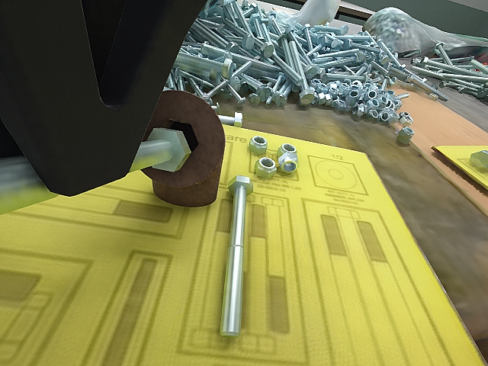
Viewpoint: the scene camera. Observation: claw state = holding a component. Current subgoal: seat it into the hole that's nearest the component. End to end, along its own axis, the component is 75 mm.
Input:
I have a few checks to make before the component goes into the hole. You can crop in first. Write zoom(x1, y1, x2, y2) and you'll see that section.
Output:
zoom(0, 0, 290, 290)
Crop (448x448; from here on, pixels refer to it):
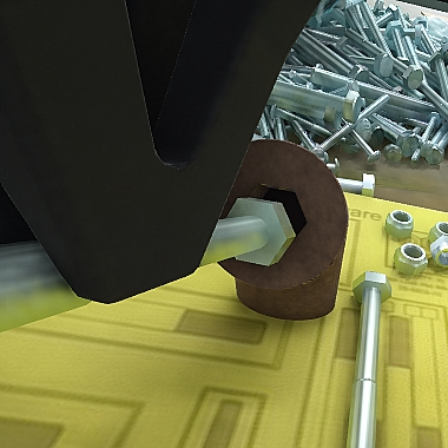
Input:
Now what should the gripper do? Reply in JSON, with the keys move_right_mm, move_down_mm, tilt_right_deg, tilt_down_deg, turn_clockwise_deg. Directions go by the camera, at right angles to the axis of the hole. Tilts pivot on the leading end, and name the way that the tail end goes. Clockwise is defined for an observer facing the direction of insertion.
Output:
{"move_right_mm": 0.3, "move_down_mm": -2.8, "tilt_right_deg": 15, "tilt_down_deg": -5, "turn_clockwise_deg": 0}
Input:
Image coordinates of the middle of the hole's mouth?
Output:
(272, 217)
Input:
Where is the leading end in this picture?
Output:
(266, 229)
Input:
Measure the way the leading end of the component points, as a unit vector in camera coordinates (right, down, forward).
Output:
[0.20, -0.26, 0.95]
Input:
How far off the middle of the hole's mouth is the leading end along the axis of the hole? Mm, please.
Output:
Hard to tell when looking along the axis: probably 3 to 14 mm. A look from the side would help.
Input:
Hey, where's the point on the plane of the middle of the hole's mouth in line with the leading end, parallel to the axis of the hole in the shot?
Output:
(272, 229)
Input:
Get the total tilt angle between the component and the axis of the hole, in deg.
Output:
16°
